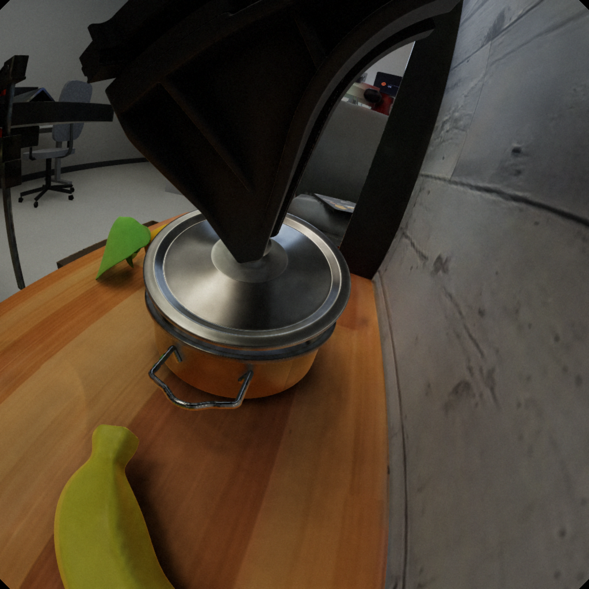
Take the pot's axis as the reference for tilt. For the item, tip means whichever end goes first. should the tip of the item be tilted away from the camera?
no
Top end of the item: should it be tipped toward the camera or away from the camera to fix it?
away
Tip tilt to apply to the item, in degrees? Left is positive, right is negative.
+2.1°
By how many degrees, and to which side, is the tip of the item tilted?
2.1° to the right
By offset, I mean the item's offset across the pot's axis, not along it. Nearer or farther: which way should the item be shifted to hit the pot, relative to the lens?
Farther
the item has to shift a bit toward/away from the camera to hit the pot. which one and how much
away, 2 mm
